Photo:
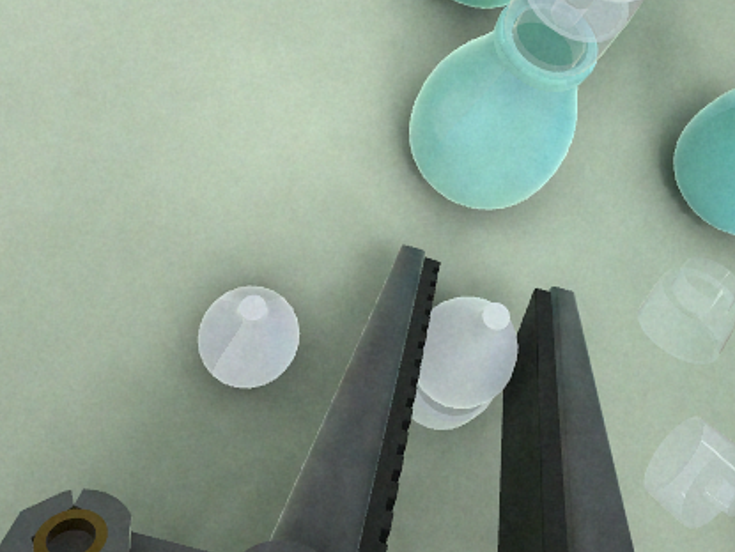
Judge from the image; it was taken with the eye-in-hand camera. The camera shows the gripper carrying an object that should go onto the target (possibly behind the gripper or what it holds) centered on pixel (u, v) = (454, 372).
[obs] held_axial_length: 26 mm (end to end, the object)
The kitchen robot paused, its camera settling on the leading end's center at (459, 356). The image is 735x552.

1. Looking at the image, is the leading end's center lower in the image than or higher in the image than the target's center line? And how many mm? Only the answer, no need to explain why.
Higher, 1 mm

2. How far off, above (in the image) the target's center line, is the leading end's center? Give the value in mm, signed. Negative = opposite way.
1

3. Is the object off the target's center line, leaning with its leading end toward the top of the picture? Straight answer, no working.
No

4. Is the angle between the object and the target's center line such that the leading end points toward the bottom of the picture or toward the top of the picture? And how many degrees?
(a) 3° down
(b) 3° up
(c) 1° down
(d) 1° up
a

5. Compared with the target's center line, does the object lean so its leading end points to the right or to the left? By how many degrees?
Right, 2°

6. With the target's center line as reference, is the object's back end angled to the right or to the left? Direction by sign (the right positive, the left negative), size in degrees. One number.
-2

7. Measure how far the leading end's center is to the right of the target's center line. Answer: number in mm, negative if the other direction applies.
-2

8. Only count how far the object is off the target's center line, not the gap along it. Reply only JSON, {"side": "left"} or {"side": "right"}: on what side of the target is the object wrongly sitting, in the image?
{"side": "left"}

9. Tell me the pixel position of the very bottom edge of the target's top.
(454, 422)

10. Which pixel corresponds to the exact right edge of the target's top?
(499, 374)

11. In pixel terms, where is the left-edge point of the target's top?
(407, 369)

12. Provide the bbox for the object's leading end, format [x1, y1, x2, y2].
[408, 306, 508, 409]

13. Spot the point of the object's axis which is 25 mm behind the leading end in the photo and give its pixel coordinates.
(495, 317)

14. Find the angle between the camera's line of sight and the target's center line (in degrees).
19°

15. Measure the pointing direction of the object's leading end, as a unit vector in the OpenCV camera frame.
[-0.23, 0.47, 0.85]

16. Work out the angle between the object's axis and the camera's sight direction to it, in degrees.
20°

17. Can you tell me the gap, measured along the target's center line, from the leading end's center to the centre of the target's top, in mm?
11 mm

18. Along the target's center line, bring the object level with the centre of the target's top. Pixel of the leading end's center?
(445, 366)

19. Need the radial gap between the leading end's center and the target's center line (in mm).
2 mm
